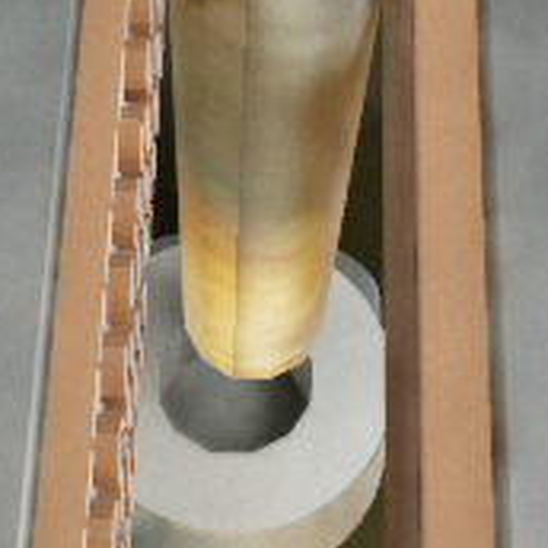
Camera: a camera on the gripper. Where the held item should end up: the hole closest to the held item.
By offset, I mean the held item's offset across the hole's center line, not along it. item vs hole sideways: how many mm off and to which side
2 mm, right
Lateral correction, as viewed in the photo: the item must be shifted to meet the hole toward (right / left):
Left
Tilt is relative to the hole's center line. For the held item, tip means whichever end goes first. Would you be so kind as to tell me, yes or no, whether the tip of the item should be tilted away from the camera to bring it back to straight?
No
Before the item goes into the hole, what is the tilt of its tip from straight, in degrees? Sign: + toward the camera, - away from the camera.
-11°
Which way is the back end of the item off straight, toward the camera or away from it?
Toward the camera, by 11°.
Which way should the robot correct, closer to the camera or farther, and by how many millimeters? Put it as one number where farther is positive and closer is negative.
-5 mm
